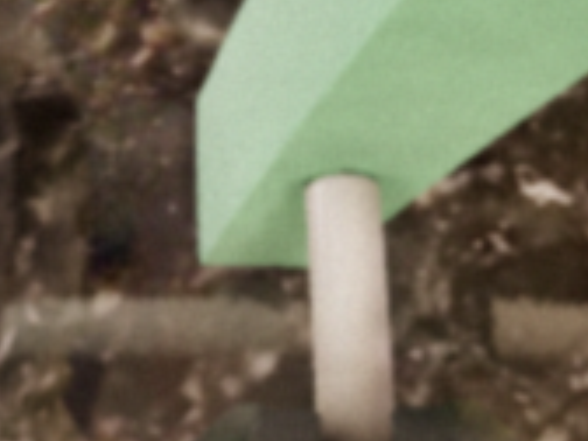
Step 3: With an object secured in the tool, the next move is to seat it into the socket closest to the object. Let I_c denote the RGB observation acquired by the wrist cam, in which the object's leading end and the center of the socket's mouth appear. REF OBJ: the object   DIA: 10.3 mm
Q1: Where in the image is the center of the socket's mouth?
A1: (341, 184)

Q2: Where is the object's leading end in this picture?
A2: (342, 184)

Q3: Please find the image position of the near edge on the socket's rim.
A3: (340, 169)

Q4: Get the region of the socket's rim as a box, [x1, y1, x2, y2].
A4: [303, 169, 378, 197]

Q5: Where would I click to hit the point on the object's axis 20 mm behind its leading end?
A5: (350, 320)

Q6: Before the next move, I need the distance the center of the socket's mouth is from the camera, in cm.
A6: 12.4 cm

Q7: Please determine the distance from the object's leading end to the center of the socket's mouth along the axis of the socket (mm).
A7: 3 mm

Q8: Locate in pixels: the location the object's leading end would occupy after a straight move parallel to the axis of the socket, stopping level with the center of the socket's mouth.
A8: (341, 164)

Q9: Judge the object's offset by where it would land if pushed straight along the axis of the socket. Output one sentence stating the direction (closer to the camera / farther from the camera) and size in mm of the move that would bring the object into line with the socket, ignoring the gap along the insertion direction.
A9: Move it 7 mm farther from the camera.
